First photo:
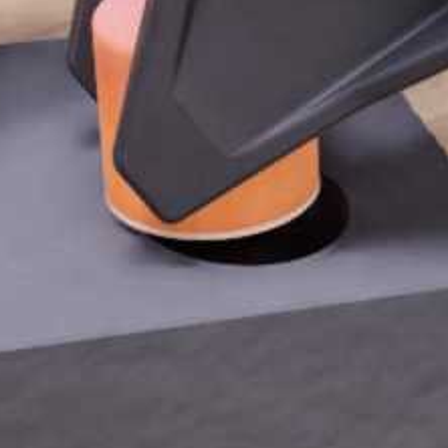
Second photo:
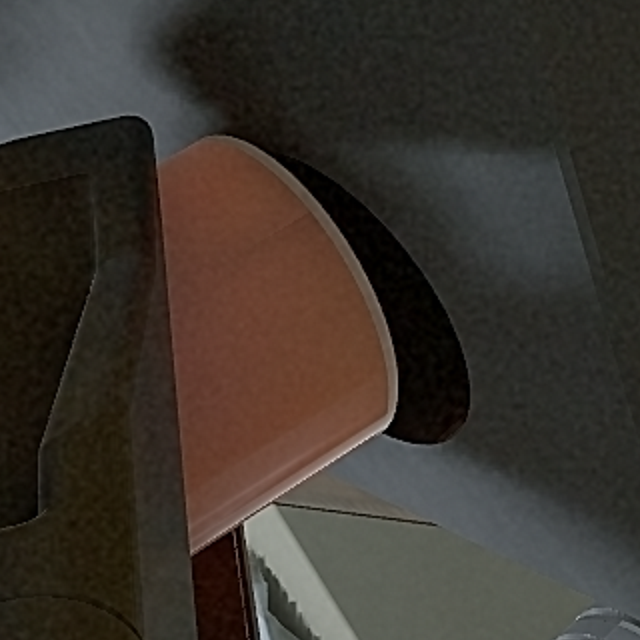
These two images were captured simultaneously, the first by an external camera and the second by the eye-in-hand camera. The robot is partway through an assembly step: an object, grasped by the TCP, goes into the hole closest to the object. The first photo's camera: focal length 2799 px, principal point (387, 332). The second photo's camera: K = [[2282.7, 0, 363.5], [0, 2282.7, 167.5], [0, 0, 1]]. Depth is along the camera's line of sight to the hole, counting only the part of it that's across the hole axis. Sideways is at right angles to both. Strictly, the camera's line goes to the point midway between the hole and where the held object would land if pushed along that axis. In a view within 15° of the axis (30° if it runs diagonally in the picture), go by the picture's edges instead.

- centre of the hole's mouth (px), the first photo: (239, 204)
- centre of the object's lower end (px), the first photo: (212, 188)
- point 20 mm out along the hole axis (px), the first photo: (248, 67)
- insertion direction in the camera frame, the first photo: [-0.08, 0.82, 0.56]
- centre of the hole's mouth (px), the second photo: (336, 300)
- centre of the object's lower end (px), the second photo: (287, 288)
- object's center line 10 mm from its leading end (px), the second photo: (187, 349)
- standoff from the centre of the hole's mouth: 1.9 mm
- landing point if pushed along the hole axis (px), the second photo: (304, 274)
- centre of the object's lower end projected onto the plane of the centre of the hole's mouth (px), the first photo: (212, 201)
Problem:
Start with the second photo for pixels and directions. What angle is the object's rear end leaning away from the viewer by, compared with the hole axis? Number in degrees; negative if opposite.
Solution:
1
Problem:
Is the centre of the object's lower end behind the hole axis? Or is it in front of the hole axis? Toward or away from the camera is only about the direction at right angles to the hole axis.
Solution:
behind
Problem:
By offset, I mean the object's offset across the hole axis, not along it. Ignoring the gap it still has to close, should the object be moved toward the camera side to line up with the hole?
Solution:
Yes
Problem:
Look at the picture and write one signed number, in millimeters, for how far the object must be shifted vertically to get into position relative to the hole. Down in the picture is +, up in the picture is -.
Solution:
+3.2 mm
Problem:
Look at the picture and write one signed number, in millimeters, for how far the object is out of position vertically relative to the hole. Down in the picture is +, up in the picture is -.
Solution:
-3.2 mm
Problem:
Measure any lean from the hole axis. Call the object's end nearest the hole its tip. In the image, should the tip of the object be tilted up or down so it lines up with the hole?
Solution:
up
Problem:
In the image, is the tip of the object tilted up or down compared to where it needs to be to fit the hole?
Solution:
down
